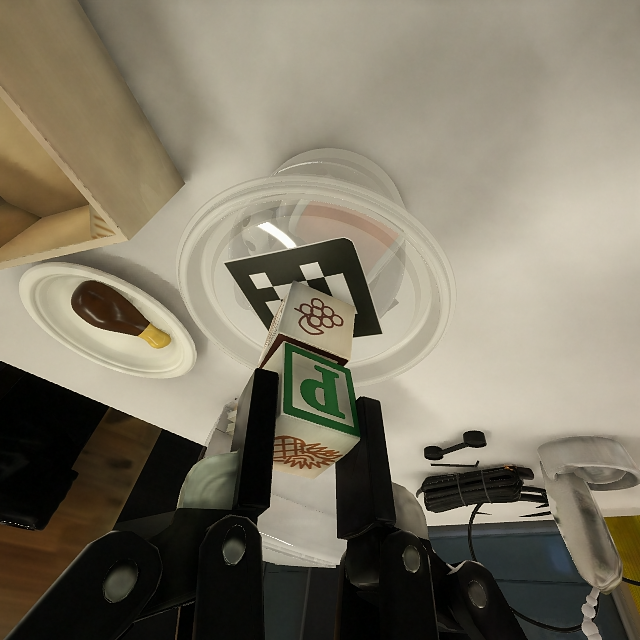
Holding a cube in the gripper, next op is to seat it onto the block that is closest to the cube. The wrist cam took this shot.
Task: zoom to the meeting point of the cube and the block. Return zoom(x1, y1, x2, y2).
zoom(210, 270, 400, 460)
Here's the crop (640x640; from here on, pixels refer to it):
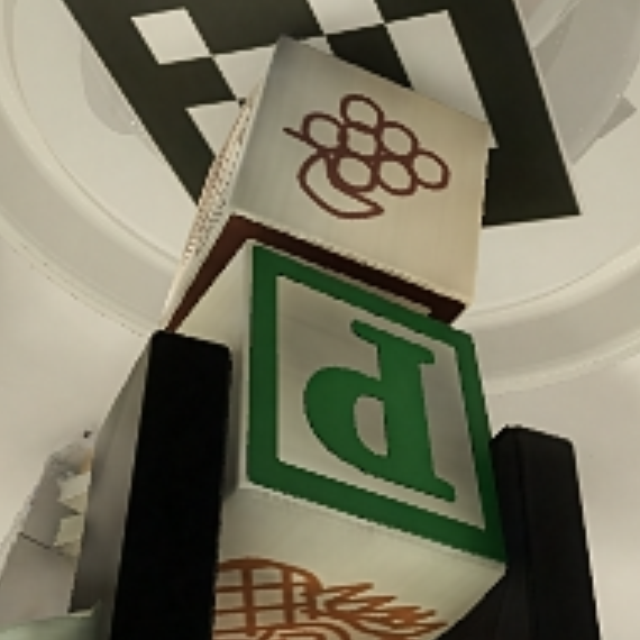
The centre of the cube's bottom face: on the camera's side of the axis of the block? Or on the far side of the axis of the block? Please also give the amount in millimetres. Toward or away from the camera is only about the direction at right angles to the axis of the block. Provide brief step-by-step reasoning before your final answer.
Leading end at x=296, y=366, block at x=305, y=324
Gap along the axis ≈ 5.6 mm
Pushed straight on, it lands at x=305, y=325
Its miss has a component of 1.2 px away from the camera
Scale that way ≈ 4.79 px/mm
Offset = 1.2 / 4.79 = 0.3 mm
Answer: 0.3 mm to the far side
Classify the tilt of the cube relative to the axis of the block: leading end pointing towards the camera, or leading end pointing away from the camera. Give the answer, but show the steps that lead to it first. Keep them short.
If it were straight, the cube would be seen about 58° from end-on
It's seen about 49° from end-on
Its back end leans 58 - 49 = 9° towards the camera, so its leading end points away from the camera
Answer: Away
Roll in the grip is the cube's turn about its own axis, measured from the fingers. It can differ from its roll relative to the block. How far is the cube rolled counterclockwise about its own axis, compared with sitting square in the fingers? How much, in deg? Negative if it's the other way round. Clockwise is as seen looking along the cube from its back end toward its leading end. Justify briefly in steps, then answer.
Across its leading end, its midline runs from x=180, y=322 to x=402, y=405
Square in the fingers, that would run from x=172, y=334 to x=412, y=395
So it's rolled about 9° clockwise
Answer: -9
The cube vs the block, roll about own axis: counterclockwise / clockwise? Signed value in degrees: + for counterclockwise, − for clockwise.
-9
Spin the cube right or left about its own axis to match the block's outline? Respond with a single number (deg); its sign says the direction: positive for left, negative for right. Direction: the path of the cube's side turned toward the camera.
9
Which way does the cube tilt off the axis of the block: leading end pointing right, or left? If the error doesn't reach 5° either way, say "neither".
Left
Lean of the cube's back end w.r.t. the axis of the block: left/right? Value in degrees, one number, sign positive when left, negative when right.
-10
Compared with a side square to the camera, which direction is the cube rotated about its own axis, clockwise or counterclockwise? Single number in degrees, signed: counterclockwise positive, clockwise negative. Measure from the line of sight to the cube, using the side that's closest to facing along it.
-32
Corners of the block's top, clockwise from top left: x=226, y=207, x=477, y=306, x=368, y=418, x=151, y=340
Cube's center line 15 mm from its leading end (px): x=298, y=478
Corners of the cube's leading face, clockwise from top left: x=248, y=235, x=477, y=332, x=335, y=471, x=120, y=398
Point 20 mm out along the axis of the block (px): x=270, y=480
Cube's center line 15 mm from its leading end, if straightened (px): x=270, y=487
